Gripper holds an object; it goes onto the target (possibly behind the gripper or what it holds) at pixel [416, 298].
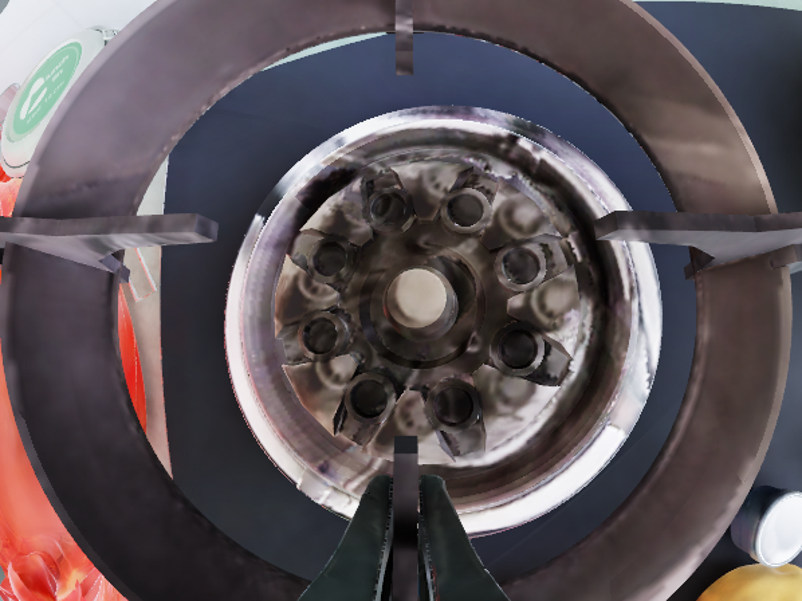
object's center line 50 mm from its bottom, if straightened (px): (366, 218)
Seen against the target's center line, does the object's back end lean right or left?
right
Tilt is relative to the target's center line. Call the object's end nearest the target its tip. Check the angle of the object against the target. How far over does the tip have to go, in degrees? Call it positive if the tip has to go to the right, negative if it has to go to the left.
+9°
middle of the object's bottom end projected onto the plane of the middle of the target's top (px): (425, 304)
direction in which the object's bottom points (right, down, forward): [0.03, 0.26, 0.97]
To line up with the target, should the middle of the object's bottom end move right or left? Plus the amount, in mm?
left, 4 mm
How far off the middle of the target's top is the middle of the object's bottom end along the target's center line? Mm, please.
Can't tell exactly from nearly end-on: probably 39 to 58 mm. A look from the side would settle it.
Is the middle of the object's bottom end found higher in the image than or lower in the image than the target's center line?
lower
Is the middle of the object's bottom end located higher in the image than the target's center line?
no
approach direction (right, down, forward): [0.19, 0.24, 0.95]
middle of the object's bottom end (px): (406, 276)
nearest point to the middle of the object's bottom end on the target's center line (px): (393, 267)
